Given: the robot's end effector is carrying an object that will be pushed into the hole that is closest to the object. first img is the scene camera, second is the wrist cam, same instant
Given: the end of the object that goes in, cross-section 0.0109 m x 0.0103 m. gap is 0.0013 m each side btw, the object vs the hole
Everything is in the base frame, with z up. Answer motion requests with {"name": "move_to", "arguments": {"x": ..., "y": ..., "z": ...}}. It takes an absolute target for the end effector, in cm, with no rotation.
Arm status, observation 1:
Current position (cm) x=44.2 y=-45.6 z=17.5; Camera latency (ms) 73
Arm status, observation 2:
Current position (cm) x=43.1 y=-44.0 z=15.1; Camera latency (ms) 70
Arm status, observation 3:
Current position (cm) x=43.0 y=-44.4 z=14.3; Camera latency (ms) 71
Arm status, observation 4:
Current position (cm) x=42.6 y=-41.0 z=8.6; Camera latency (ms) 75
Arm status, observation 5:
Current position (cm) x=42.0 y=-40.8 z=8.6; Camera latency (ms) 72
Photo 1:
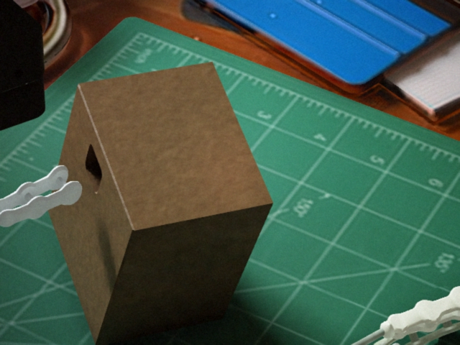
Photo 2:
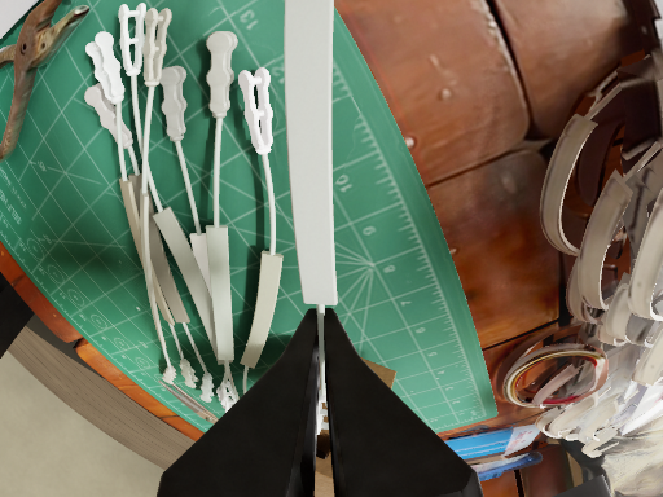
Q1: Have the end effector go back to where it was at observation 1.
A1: {"name": "move_to", "arguments": {"x": 44.2, "y": -45.6, "z": 17.5}}
